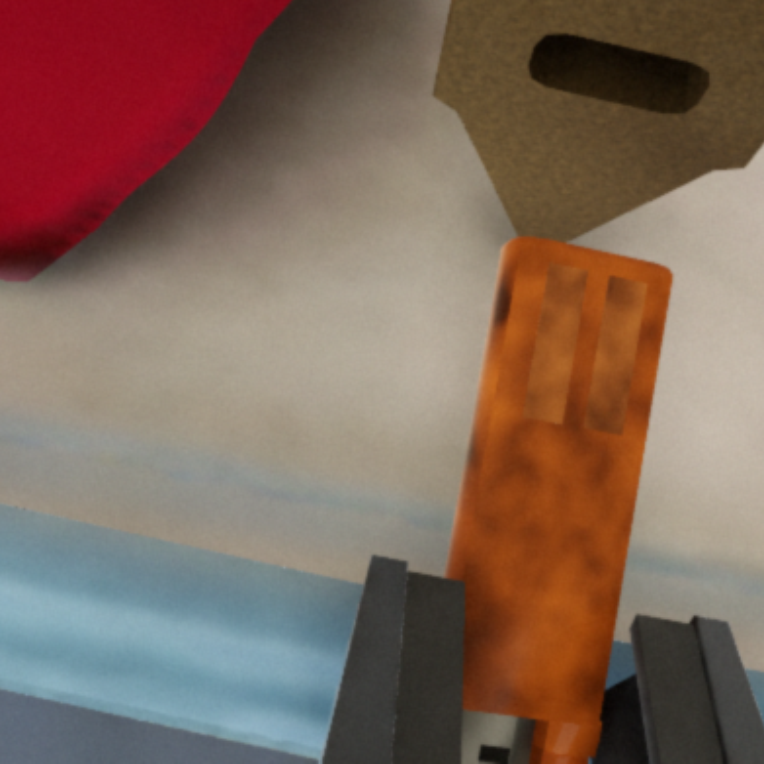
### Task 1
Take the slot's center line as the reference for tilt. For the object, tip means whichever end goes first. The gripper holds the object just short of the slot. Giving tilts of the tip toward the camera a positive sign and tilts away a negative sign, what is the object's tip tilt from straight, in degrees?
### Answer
+18°

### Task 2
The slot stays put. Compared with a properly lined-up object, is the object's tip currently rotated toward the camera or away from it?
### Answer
The tip is rotated 18° toward the camera.

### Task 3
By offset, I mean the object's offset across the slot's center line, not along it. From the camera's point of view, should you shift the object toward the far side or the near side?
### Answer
The near side

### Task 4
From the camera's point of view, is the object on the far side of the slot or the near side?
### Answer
The far side
